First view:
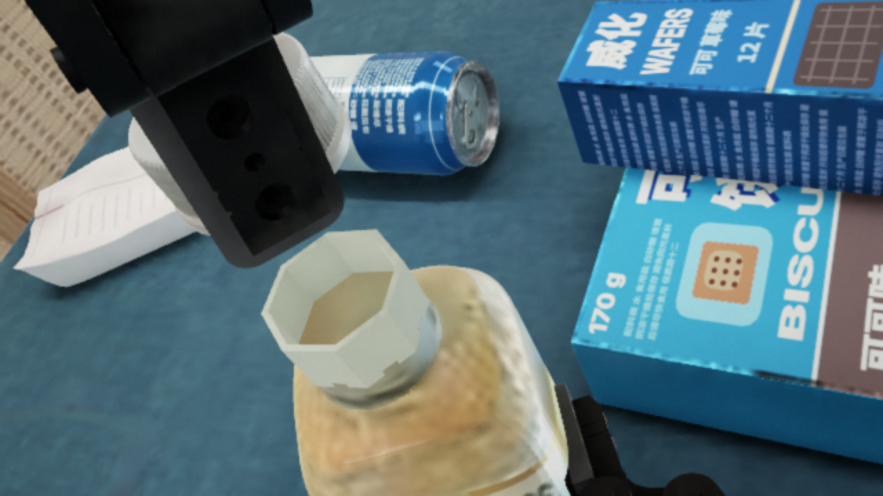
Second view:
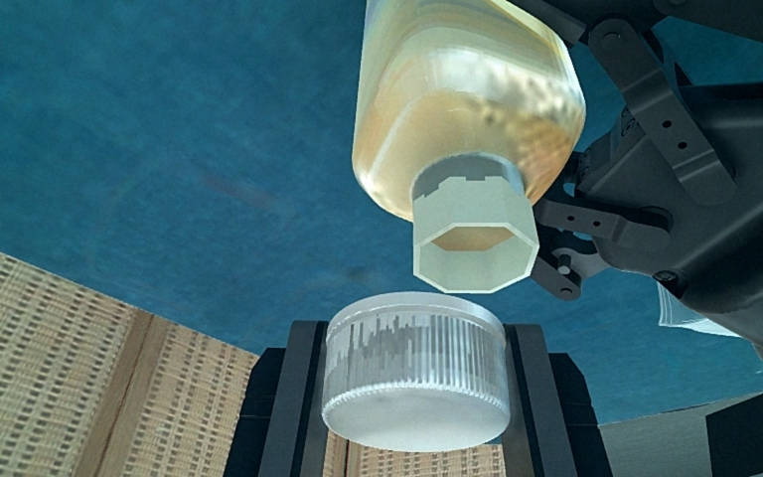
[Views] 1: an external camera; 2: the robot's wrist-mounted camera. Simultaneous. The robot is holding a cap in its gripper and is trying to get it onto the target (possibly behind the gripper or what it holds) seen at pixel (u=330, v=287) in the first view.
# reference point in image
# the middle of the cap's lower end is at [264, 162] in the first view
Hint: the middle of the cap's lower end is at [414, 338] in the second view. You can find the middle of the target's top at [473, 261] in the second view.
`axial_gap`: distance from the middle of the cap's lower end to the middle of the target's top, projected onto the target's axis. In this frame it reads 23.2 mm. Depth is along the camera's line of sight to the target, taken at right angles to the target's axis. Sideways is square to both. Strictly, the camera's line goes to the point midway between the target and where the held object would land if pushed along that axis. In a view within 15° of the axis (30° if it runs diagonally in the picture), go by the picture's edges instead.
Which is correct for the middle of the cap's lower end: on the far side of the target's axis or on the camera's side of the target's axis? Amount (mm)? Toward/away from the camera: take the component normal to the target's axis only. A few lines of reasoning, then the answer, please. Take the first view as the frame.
The first view: leading end at [264, 162], target at [330, 287]
The second view: leading end at [414, 338], target at [473, 261]
Let g be the gap along the axis, d the offset away from the first view's camera, and s the offset to the right in the first view
s ≈ 4.9 mm
In the first view it looks 26.5 mm out along the axis: 0.73 g + 0.69 d - 0.01 s = 26.5
In the second view it looks -13.4 mm across the axis (right is positive): -0.99 d + 0.13 s = -13.4
Solving: g = 23.0 mm, d = 14.2 mm
Final answer: 14.2 mm to the far side
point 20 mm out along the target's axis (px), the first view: [279, 224]
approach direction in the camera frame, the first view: [0.35, 0.60, 0.72]
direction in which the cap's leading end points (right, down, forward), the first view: [0.35, 0.61, 0.71]
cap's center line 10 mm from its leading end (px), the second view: [414, 384]
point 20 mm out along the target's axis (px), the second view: [479, 336]
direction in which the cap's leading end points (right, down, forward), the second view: [0.04, -0.78, 0.63]
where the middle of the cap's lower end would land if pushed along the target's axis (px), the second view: [414, 249]
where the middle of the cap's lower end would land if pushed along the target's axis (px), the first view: [321, 236]
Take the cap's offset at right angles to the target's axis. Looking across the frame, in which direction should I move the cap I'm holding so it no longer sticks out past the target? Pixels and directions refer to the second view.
To the right.
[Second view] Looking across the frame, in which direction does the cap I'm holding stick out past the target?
To the left.
